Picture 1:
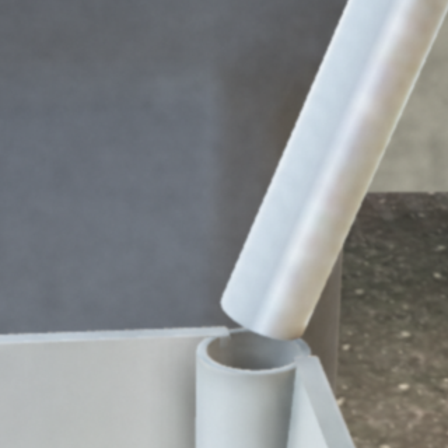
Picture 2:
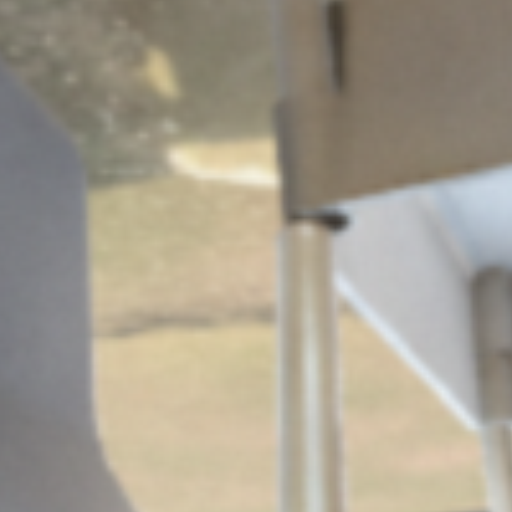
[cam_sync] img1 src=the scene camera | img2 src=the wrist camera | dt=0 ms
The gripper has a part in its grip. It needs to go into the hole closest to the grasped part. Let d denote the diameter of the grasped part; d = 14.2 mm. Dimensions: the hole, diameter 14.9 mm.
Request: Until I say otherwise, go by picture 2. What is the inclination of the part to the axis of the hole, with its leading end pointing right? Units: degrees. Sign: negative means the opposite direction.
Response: 3

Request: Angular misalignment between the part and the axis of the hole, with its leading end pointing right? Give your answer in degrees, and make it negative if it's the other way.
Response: 3

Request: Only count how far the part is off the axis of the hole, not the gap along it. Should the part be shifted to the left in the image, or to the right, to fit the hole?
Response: It should be shifted to the right.

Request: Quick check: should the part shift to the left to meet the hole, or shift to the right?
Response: It should shift to the right.

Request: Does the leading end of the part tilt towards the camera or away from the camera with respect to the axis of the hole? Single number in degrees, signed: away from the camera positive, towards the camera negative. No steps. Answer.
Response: 20
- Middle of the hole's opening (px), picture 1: (254, 349)
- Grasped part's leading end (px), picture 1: (261, 318)
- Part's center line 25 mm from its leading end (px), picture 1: (320, 182)
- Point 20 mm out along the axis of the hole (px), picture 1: (256, 233)
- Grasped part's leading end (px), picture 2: (305, 239)
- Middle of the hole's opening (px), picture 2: (320, 224)
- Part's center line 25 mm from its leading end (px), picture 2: (307, 319)
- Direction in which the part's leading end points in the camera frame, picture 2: [-0.02, -0.80, 0.60]
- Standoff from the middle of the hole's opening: 3.8 mm
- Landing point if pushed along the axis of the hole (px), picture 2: (303, 225)
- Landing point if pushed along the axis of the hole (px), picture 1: (260, 339)

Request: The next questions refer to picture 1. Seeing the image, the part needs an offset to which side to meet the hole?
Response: The left

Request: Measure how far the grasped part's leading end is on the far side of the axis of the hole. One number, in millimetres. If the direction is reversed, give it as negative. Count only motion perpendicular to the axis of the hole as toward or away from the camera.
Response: 4.0

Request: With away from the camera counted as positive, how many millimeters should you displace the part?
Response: -4.0 mm
